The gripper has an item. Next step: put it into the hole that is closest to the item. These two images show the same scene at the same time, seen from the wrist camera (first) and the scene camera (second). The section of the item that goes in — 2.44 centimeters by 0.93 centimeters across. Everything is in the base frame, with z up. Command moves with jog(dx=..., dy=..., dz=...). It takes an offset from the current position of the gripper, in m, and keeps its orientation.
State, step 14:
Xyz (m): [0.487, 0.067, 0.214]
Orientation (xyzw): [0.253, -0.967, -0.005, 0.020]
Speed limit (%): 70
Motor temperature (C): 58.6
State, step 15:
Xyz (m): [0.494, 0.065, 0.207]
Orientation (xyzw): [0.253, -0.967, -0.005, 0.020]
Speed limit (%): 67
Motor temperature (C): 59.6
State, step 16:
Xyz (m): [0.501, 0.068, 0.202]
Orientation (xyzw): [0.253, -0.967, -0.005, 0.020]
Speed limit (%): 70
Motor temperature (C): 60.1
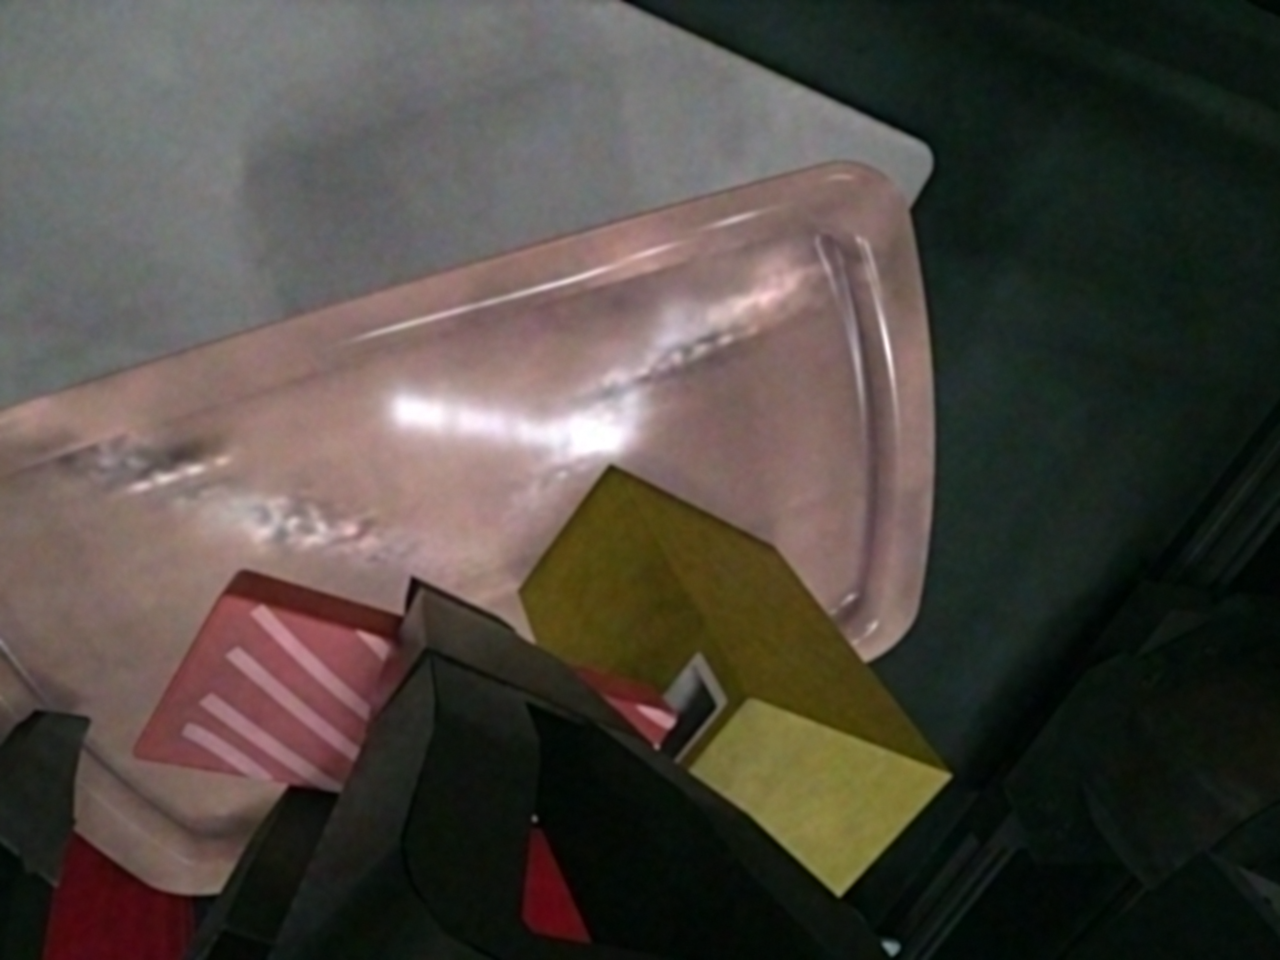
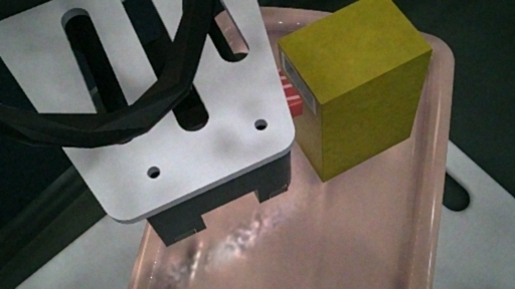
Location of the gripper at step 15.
[0.494, 0.065, 0.207]

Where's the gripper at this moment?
[0.501, 0.068, 0.202]

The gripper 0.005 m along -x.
jog(dx=-0.005, dy=0.000, dz=0.000)

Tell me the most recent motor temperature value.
60.1 C
